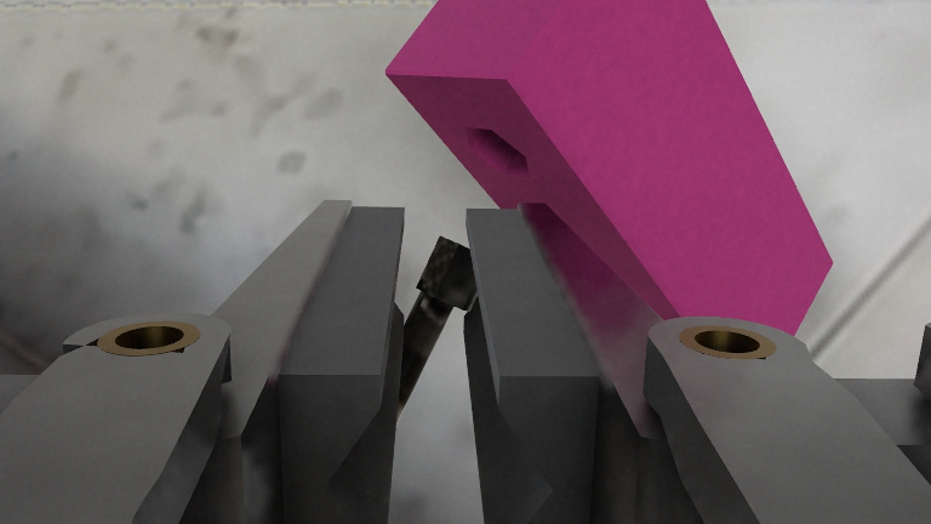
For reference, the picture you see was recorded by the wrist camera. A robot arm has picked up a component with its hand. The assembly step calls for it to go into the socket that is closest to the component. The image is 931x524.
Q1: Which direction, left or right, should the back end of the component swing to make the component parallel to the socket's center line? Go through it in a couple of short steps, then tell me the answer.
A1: Leading end at (467, 247)
20 mm back along its center line: (409, 370)
If it were straight, that would be at (390, 360)
The difference has a component of 22.0 px right
At about 6.94 px/mm, that's 22.0 / 6.94 = 3.2 mm
Its back end leans asin(3.2 / 20) = 9° that way, so its leading end points left
So: left

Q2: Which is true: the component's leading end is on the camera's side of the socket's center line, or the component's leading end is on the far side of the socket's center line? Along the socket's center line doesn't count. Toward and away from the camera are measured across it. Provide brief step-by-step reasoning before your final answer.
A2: Leading end at (467, 247), socket at (497, 152)
Gap along the axis ≈ 16.3 mm
Pushed straight in, it lands at (525, 162)
Its miss has a component of 7.7 px towards the camera
Scale that way ≈ 2.52 px/mm
Offset = 7.7 / 2.52 = 3.1 mm
So: camera's side

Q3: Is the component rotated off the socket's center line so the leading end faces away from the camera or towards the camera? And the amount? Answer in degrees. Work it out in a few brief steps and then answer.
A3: If it were straight, the component would be seen about 74° from end-on
It's seen about 88° from end-on
Its back end leans 88 - 74 = 14° away from the camera, so its leading end points towards the camera
So: towards, 14°
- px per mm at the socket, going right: 6.4
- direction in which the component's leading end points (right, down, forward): [0.43, -0.90, 0.01]
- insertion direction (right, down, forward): [0.54, -0.80, 0.26]
